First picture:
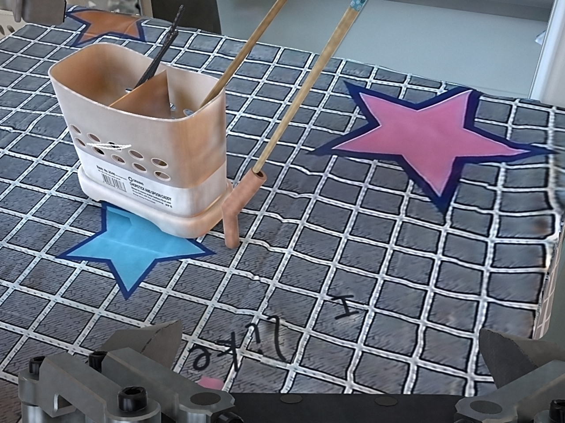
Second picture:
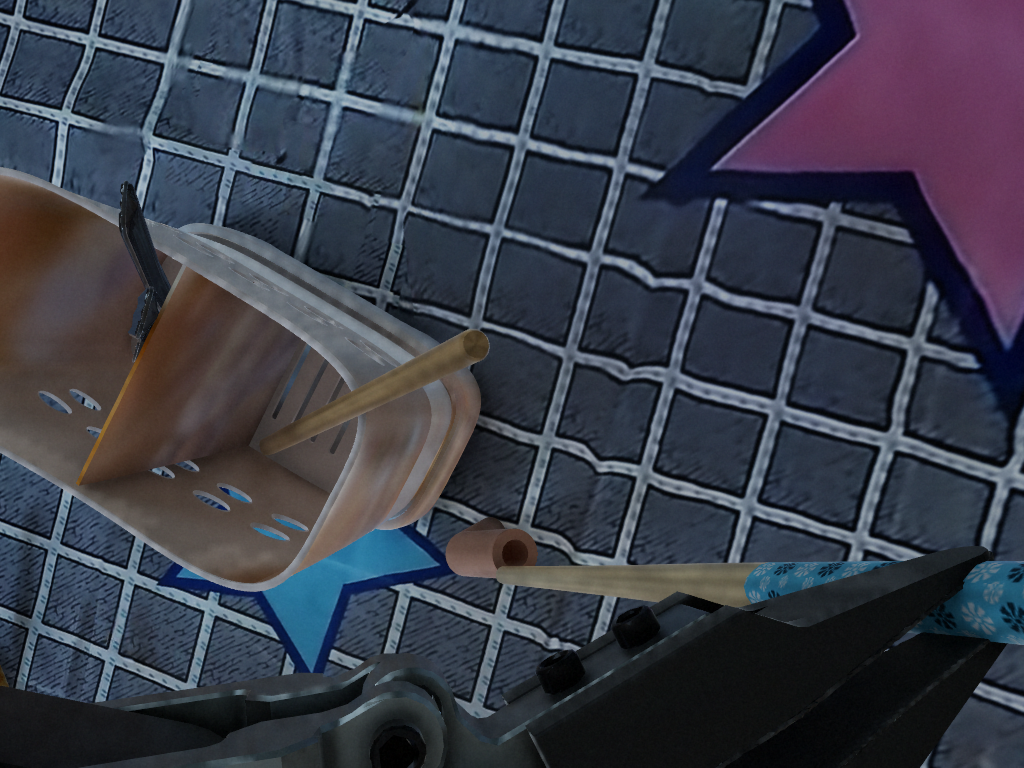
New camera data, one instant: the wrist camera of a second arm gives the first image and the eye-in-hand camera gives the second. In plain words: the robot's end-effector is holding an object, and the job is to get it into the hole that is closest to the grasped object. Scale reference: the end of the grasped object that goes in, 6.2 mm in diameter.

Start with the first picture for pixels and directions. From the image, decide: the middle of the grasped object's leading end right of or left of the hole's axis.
Left
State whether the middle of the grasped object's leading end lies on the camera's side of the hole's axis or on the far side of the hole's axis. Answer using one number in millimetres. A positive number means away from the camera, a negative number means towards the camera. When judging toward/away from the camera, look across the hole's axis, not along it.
-8
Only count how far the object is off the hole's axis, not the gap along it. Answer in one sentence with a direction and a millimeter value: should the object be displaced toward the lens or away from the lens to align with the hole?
It should be displaced 8 mm away from the lens.
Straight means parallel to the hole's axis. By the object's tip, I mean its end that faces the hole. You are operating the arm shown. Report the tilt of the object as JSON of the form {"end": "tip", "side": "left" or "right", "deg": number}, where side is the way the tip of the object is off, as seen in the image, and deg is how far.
{"end": "tip", "side": "right", "deg": 7}
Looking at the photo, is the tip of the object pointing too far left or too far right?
It's pointing too far right.
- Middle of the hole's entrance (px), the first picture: (258, 173)
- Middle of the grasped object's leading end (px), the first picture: (255, 171)
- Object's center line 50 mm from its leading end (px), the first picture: (283, 124)
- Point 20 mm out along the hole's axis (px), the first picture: (272, 156)
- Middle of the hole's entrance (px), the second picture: (515, 553)
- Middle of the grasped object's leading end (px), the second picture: (503, 574)
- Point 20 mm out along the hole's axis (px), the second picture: (540, 553)
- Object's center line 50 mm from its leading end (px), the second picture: (553, 577)
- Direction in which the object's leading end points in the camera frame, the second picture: [-0.29, 0.18, 0.94]
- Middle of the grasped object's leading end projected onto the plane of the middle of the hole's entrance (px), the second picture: (499, 574)
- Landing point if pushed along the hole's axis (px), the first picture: (253, 173)
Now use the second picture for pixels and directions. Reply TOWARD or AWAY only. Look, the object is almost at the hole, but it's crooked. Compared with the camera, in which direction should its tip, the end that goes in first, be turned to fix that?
TOWARD
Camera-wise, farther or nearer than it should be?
Nearer
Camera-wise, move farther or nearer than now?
Farther
